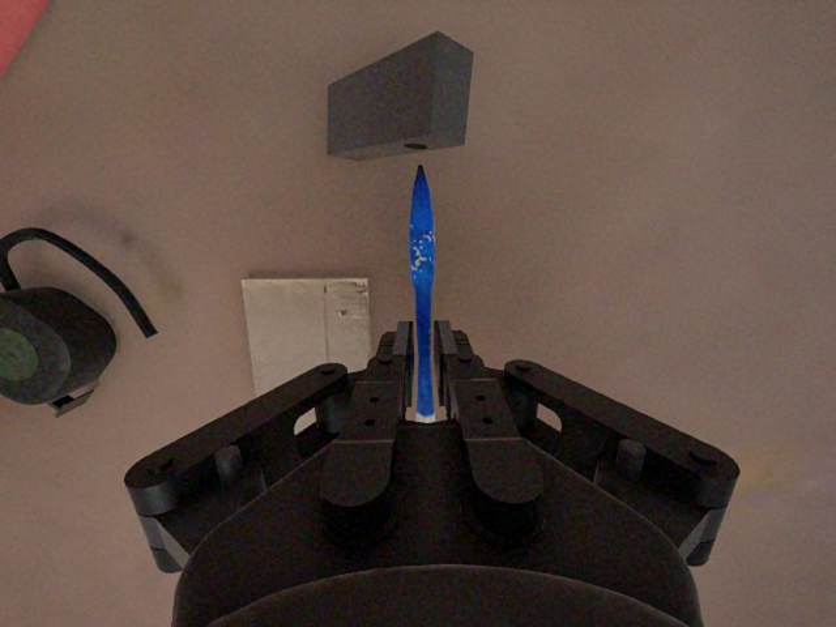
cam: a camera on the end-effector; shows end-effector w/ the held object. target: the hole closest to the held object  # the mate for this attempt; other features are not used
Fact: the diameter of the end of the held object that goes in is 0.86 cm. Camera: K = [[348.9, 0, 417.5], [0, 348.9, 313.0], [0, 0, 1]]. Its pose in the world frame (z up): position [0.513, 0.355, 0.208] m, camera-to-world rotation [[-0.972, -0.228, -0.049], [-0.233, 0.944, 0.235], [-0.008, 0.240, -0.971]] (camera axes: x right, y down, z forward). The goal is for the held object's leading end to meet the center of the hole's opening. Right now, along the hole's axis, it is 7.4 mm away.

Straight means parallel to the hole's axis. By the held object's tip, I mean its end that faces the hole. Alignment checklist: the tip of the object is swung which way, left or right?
left

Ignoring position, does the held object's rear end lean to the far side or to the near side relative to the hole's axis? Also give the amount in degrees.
far side, 1°
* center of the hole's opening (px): (415, 146)

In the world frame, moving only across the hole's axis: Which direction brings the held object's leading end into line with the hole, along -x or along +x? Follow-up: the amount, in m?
+x, 0.0024 m
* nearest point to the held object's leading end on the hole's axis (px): (414, 165)
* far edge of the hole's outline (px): (415, 149)

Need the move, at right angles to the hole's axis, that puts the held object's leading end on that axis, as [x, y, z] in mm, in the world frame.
[2.4, 0.4, -3.6]
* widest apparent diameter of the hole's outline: 25 px
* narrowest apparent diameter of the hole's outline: 5 px
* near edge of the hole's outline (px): (415, 143)

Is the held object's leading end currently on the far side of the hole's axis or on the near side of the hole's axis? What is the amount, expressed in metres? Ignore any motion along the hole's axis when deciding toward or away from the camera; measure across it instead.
Hard to tell from this view: probably between 0.0100 m to the near side and 0.0010 m to the far side. I'd look again from closer, or from another side.
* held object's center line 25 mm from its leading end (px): (421, 228)

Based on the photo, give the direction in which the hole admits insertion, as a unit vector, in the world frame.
[0.16, -0.99, 0.00]
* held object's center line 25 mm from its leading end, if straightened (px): (415, 227)
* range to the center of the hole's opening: 15.9 cm
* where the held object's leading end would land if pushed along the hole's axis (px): (421, 144)
